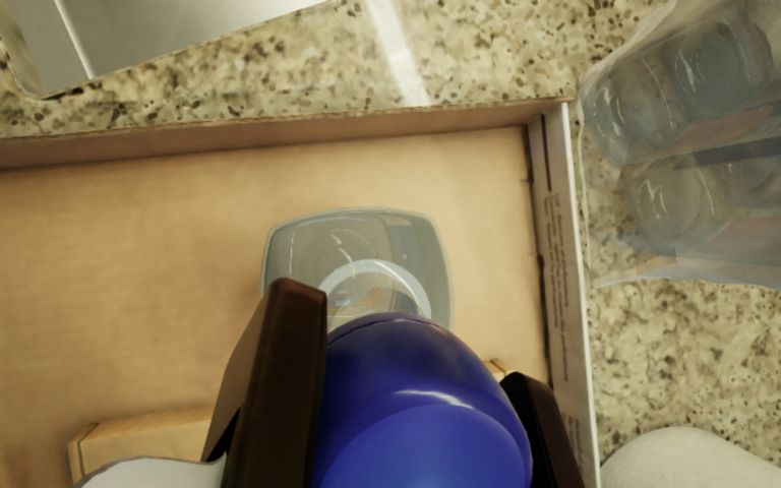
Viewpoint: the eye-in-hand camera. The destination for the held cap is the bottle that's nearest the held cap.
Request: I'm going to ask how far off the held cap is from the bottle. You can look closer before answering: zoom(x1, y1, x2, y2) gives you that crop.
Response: zoom(260, 178, 570, 488)
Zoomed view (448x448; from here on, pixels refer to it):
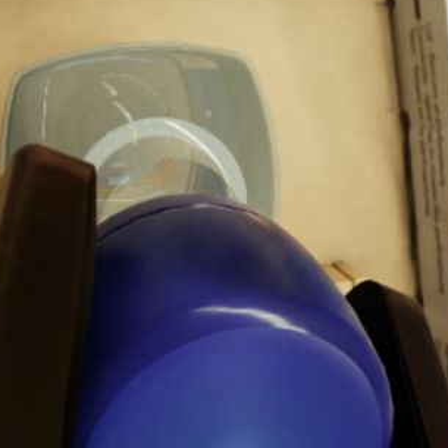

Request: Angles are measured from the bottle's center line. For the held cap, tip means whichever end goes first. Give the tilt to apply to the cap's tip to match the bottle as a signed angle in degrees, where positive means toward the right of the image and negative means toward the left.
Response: +4°

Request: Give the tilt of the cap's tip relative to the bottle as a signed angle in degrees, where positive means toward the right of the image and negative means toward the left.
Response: -4°

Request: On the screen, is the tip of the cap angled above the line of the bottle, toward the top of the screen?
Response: Yes

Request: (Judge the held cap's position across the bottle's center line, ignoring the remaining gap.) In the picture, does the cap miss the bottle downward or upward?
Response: It misses downward in the picture.

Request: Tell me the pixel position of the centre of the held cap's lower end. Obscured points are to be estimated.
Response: (177,319)

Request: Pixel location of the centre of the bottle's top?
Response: (172,230)

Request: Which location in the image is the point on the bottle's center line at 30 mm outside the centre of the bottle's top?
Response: (207,287)

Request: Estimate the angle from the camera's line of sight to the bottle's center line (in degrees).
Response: 15

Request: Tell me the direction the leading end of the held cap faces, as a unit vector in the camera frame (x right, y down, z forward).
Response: [-0.23, -0.25, 0.94]

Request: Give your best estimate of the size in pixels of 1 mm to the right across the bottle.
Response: 6.2

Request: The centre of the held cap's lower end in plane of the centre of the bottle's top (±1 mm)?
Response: No

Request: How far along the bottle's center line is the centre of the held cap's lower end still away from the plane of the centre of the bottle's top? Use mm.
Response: 36.3 mm

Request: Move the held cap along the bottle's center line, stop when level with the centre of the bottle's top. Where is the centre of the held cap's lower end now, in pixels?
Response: (144,239)
